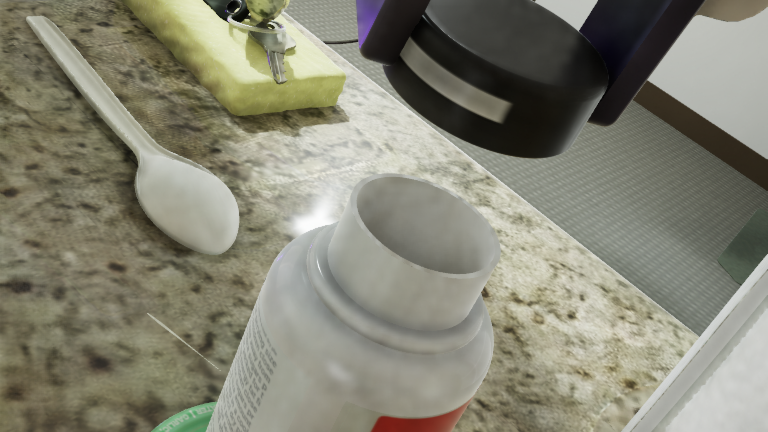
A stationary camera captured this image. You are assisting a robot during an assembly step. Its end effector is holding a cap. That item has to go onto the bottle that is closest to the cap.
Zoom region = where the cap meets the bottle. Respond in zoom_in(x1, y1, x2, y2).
zoom_in(220, 0, 650, 430)
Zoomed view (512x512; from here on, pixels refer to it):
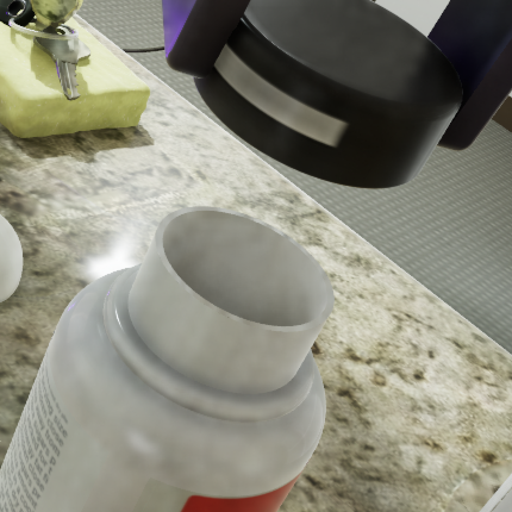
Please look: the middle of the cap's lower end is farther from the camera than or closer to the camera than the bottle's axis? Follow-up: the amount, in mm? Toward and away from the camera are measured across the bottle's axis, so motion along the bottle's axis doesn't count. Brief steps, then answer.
Lower end at (308, 111), bottle at (246, 265)
Gap along the axis ≈ 24.7 mm
Pushed straight on, it lands at (248, 232)
Its miss has a component of 29.8 px farther from the camera
Scale that way ≈ 3.04 px/mm
Offset = 29.8 / 3.04 = 9.8 mm
So: 9.8 mm farther
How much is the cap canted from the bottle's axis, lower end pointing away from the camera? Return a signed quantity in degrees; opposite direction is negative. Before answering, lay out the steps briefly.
If it were straight, the cap would be seen about 68° from end-on
It's seen about 65° from end-on
Its back end leans 68 - 65 = 3° closer to the camera, so its lower end points farther from the camera
So: 3
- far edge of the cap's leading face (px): (331, 68)
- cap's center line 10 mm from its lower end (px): (335, 58)
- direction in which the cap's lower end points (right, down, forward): [-0.35, 0.74, 0.57]
